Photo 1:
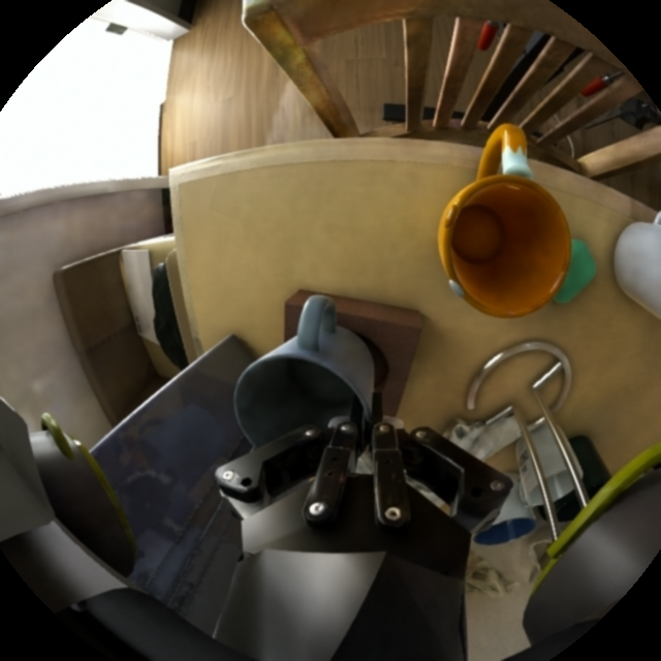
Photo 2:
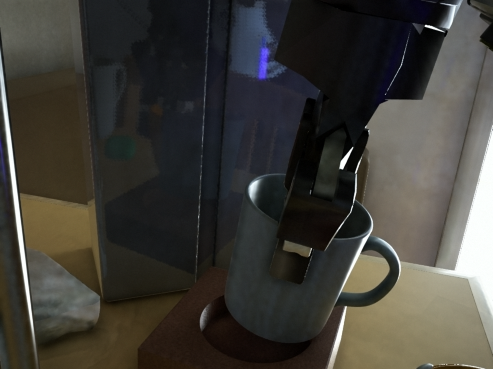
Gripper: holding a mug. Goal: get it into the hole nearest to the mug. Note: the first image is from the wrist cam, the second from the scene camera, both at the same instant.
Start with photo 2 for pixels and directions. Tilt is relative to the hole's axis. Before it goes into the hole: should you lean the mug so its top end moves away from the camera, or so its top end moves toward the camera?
away

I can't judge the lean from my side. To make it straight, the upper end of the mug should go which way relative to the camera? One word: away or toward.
away

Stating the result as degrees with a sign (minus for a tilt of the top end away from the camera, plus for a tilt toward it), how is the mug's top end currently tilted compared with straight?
+3°

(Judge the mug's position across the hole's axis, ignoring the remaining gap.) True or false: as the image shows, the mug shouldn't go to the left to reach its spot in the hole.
False

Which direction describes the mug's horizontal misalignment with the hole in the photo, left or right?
Right

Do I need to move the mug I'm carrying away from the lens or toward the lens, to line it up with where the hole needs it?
I need to move it toward the lens.

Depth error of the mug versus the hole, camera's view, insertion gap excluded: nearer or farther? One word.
farther

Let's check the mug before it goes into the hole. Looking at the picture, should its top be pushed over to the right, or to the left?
Left

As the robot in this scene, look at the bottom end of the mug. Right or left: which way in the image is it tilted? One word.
left
